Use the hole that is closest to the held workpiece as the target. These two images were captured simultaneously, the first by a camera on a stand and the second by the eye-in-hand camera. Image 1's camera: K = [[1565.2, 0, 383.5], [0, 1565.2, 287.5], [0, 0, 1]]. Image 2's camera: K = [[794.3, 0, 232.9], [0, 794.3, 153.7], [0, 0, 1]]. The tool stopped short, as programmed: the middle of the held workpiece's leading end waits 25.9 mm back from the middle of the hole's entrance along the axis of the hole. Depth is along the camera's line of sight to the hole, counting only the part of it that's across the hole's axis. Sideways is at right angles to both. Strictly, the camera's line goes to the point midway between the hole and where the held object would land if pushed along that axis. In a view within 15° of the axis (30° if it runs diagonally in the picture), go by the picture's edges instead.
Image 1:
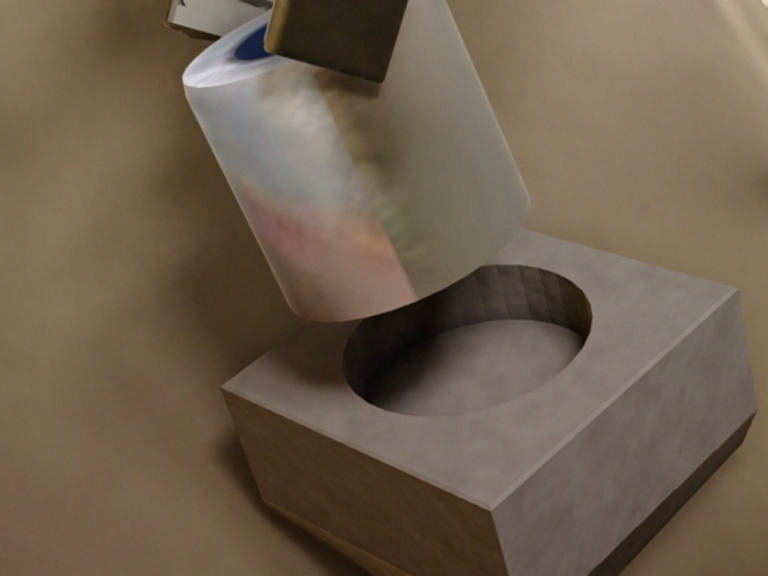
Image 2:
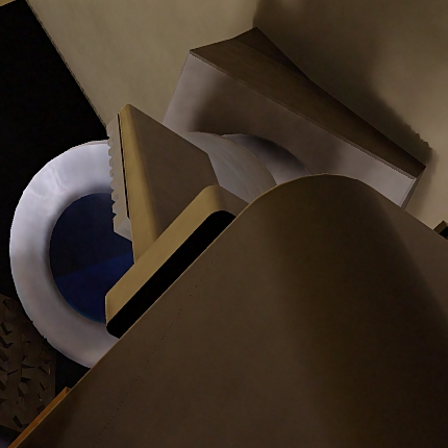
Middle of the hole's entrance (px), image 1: (465, 335)
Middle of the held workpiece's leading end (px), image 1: (408, 248)
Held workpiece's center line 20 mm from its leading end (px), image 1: (370, 167)
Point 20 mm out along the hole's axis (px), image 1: (445, 261)
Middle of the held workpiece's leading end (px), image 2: (198, 226)
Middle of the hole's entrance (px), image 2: (246, 219)
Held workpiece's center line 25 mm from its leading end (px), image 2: (160, 239)
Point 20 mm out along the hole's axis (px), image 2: (219, 239)
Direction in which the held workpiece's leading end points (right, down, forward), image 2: [0.37, -0.06, 0.93]
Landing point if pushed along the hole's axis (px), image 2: (235, 200)
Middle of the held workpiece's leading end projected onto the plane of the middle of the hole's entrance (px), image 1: (435, 346)

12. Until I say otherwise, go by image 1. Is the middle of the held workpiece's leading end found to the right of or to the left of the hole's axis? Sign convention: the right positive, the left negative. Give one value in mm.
-7.0

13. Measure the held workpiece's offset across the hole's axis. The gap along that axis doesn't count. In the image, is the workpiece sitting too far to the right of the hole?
No

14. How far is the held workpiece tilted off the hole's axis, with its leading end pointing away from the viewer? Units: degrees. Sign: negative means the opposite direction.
-8.1

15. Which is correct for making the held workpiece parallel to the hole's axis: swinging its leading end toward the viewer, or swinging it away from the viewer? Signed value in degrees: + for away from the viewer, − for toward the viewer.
8.1

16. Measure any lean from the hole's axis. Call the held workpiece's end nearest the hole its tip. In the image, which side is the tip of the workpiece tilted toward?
Right

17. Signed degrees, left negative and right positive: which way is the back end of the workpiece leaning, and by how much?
-8.3°

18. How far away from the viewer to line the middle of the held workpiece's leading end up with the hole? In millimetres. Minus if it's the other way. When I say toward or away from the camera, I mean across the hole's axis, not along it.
0.7

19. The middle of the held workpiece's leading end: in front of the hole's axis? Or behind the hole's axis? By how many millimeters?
0.7 mm in front
